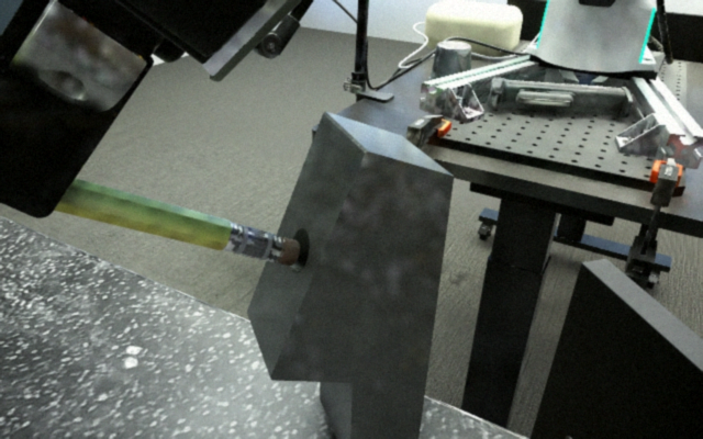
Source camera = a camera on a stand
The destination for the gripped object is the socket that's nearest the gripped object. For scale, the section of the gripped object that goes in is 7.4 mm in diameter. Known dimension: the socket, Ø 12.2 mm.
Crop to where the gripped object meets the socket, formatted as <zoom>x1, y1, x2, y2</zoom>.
<zoom>180, 190, 340, 350</zoom>
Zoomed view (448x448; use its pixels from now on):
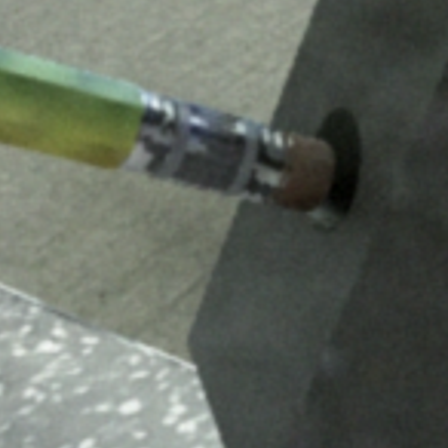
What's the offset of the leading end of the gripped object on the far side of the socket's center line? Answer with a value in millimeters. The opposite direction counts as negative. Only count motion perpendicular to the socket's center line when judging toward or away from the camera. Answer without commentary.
-1.5
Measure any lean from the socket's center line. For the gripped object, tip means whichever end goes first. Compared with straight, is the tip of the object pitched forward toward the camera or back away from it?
The tip is pitched back away from the camera.
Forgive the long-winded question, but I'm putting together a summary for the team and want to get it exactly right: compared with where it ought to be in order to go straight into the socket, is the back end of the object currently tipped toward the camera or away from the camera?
Toward
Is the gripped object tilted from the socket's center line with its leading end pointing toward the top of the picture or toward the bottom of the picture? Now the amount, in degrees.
Down, 4.7 deg
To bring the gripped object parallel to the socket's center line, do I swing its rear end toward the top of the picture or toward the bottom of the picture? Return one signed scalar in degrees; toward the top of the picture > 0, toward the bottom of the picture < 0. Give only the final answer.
-4.7
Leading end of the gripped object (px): (318, 178)
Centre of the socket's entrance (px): (331, 171)
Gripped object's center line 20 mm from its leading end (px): (119, 126)
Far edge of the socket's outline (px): (305, 167)
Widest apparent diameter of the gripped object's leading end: 73 px
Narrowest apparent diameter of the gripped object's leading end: 33 px
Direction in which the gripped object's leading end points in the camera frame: [0.81, 0.26, 0.53]
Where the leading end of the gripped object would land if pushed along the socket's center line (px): (336, 181)
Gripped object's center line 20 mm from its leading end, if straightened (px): (112, 144)
